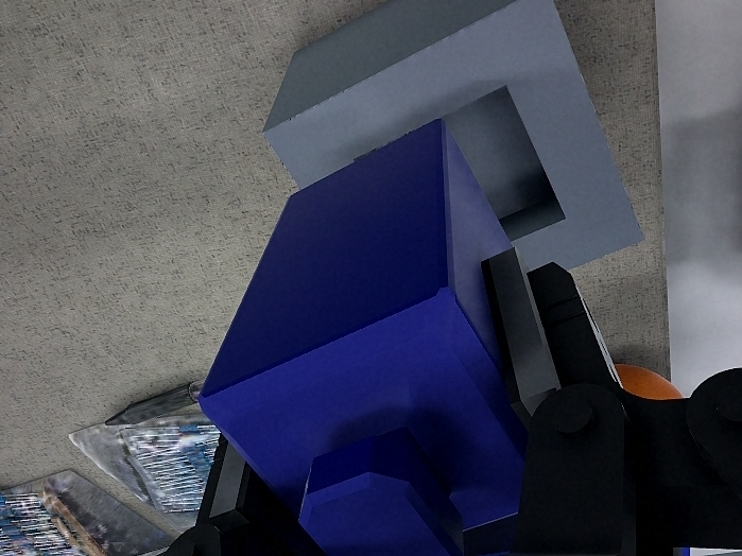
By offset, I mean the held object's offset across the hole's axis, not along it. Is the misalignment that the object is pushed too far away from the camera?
No
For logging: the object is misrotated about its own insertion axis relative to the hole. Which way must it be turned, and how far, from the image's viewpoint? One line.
clockwise 2 degrees
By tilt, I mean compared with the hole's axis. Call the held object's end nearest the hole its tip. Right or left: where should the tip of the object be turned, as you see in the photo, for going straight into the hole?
left
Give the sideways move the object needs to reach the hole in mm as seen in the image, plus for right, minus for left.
+16.9 mm
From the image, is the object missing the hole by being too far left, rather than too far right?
Yes
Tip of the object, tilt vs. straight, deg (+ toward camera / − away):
-6°
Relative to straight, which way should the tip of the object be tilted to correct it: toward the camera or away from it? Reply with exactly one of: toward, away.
toward
